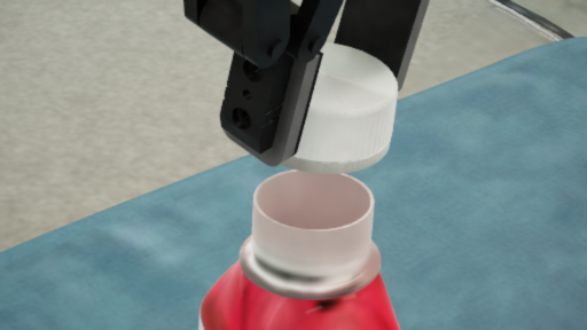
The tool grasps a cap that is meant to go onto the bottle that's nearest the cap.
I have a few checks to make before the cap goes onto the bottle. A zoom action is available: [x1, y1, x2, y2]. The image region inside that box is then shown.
[150, 50, 430, 330]
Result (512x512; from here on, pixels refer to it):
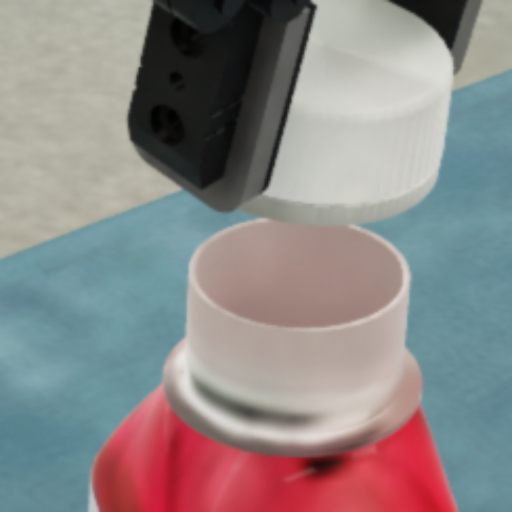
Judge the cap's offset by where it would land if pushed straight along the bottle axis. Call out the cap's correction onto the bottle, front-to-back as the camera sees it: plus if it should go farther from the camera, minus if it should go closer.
-4.4 mm
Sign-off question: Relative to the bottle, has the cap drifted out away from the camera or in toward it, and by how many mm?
Out away from the camera, 4.4 mm
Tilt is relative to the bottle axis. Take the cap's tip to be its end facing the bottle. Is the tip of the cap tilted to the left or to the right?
The tip is tilted to the left.
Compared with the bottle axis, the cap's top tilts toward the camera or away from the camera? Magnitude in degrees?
Toward, 2°
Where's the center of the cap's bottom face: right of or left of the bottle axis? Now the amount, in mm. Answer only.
Right, 0.2 mm
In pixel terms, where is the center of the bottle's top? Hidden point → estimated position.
[299, 271]
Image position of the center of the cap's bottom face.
[306, 153]
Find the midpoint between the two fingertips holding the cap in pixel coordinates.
[302, 87]
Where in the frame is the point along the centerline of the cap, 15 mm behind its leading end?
[316, 71]
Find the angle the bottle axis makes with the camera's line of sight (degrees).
58°
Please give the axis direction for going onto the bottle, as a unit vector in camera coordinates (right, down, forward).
[-0.03, 0.85, 0.52]
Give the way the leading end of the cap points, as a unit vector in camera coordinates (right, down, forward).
[-0.10, 0.83, 0.55]
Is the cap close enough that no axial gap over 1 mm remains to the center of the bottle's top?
No
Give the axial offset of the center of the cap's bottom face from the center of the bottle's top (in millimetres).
18.6 mm
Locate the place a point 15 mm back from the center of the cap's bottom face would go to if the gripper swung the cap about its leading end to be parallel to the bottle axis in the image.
[310, 68]
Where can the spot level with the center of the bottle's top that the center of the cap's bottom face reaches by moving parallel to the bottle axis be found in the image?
[301, 256]
